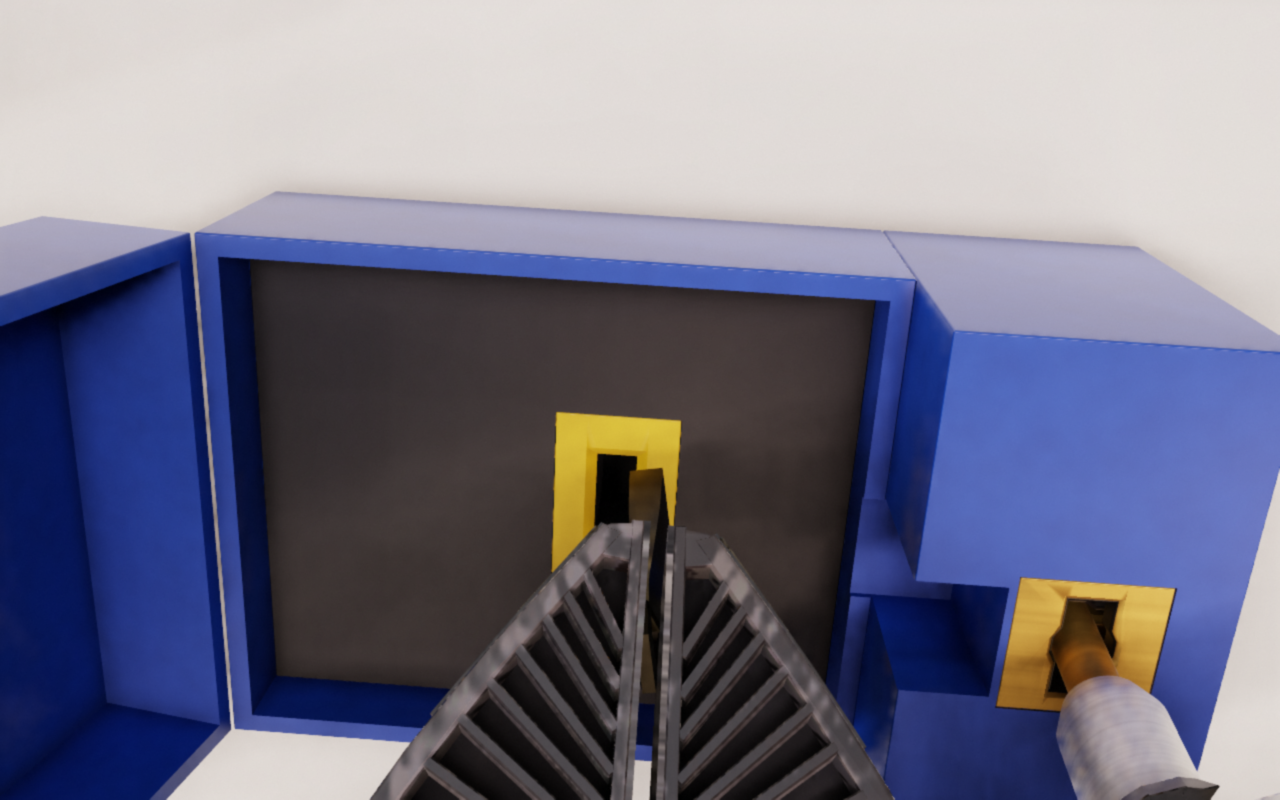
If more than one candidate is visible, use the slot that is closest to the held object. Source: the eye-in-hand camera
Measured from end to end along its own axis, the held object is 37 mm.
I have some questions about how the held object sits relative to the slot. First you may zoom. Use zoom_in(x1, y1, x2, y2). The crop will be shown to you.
zoom_in(480, 310, 900, 730)
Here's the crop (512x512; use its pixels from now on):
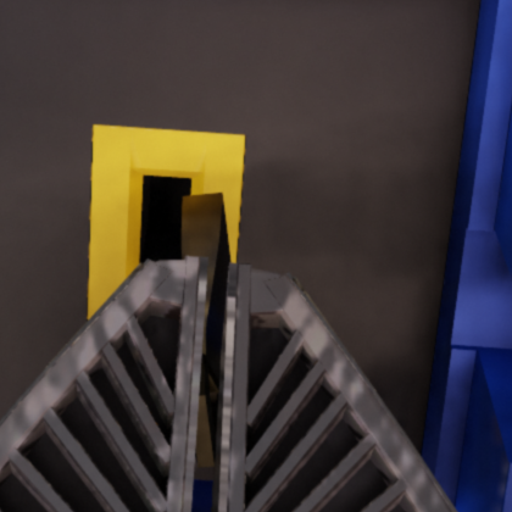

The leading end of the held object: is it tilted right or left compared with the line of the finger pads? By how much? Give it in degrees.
0.1 degrees left

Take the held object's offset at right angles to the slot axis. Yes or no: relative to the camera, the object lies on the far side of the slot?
No

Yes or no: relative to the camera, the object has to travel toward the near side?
No

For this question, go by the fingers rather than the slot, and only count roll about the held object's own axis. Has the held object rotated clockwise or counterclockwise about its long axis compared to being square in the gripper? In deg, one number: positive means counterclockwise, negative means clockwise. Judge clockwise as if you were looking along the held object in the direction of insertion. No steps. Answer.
10.2

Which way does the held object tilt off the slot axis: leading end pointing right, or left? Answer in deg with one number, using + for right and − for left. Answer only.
-1.4

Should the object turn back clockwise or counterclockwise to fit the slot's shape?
clockwise

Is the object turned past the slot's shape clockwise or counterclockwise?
counterclockwise

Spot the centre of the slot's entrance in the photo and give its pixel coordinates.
[164, 230]

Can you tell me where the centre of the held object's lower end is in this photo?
[208, 241]

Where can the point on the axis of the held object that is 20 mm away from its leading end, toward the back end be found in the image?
[205, 331]

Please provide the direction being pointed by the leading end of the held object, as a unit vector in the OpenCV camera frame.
[0.02, -0.34, 0.94]

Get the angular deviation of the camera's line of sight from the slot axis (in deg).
25.5

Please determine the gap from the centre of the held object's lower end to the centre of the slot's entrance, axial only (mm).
13

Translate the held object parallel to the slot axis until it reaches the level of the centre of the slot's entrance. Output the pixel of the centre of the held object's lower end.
[212, 195]

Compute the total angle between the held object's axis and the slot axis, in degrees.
1.5
